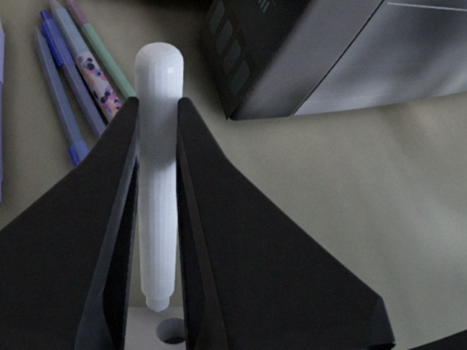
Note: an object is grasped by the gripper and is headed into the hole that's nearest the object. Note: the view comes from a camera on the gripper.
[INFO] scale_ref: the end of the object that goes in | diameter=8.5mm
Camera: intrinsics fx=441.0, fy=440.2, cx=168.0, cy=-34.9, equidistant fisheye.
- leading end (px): (157, 310)
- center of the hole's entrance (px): (173, 330)
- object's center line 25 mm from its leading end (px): (157, 277)
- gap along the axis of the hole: 1.4 mm
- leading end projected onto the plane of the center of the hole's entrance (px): (158, 312)
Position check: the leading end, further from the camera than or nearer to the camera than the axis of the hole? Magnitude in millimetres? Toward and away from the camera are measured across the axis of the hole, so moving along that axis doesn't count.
10.3 mm further
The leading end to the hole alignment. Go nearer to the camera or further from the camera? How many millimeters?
10.3 mm nearer
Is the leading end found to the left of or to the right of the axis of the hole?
left
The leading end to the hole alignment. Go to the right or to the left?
right
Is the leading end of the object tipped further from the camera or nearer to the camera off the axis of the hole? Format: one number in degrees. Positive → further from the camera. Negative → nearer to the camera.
6.1
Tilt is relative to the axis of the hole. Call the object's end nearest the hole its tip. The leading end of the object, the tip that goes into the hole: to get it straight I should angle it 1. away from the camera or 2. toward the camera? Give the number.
2
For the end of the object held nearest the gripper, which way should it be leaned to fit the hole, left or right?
left
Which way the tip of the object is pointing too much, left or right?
It points too much to the left.
